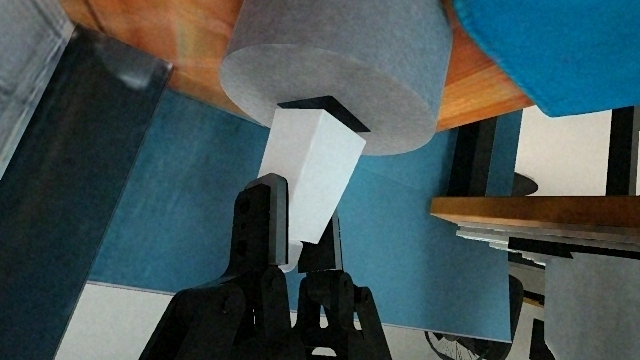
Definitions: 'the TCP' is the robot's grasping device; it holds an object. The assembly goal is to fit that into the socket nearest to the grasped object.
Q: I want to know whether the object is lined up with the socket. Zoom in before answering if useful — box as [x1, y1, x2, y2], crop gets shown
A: [240, 60, 410, 230]
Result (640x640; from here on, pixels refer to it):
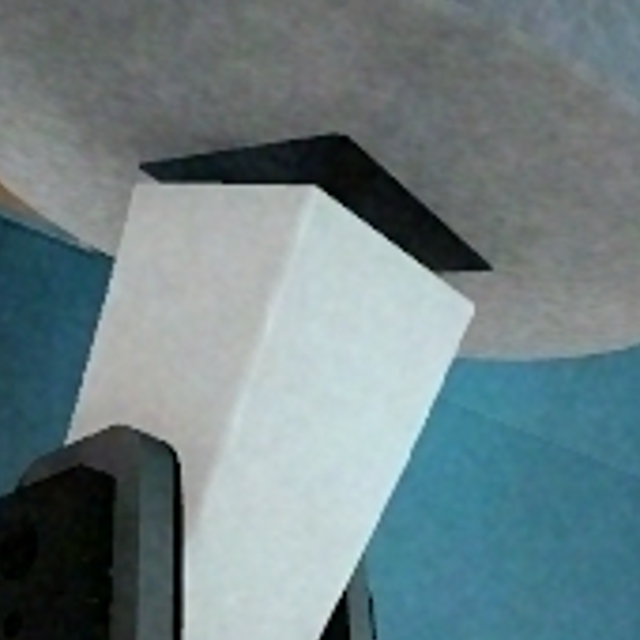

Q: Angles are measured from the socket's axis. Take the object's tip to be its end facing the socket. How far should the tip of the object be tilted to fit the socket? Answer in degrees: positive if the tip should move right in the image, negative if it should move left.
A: -4.2°

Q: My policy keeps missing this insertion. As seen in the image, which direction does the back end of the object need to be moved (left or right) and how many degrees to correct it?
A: Right, 4.2 degrees

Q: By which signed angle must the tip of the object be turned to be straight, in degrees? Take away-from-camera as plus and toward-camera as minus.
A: +5.8°

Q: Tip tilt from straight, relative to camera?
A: 5.8° toward the camera.

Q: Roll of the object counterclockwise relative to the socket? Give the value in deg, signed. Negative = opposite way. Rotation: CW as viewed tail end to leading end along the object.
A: 2.0
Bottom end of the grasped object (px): (306, 242)
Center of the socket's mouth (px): (316, 218)
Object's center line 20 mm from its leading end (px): (255, 384)
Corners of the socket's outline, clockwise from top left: (132, 164), (343, 131), (498, 270), (298, 278)
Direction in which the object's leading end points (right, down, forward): [0.33, -0.94, 0.08]
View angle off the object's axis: 74.6°
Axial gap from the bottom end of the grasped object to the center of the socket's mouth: 4 mm
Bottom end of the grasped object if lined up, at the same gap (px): (309, 243)
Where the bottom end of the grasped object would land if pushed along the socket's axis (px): (313, 216)
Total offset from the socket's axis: 0 mm
